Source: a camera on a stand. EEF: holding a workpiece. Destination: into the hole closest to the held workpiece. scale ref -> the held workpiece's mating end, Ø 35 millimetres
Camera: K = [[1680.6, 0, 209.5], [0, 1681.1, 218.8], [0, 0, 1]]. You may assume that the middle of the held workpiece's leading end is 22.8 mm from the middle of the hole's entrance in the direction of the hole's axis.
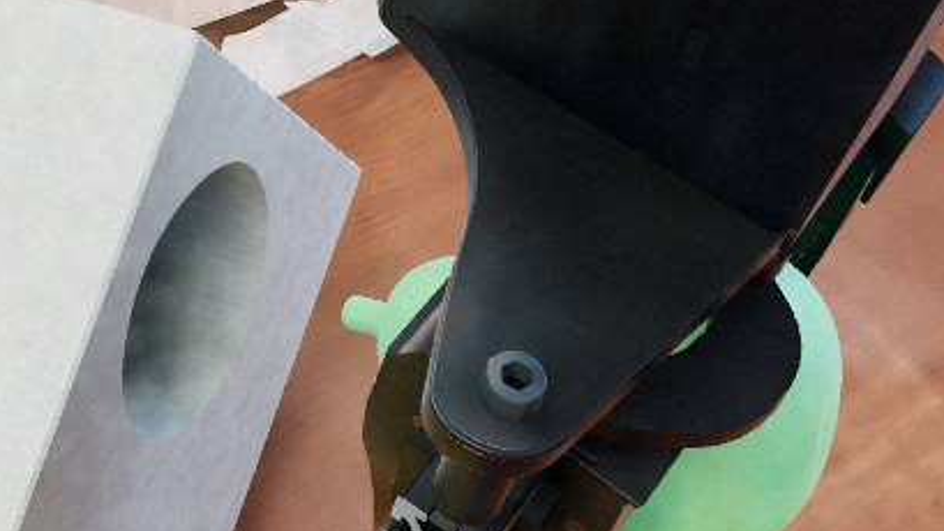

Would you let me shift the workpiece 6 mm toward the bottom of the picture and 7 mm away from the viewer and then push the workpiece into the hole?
No. Tilt the workpiece's back end 3.7° toward the bottom of the picture and 4.8° away from the viewer, pivoting on its leading end. Then make that move, and guide it straight in.
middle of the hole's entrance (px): (199, 302)
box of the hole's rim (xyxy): [122, 161, 268, 440]
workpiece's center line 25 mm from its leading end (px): (528, 358)
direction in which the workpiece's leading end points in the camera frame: [-0.85, -0.21, 0.48]
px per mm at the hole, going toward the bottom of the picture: 7.2
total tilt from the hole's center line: 6.1°
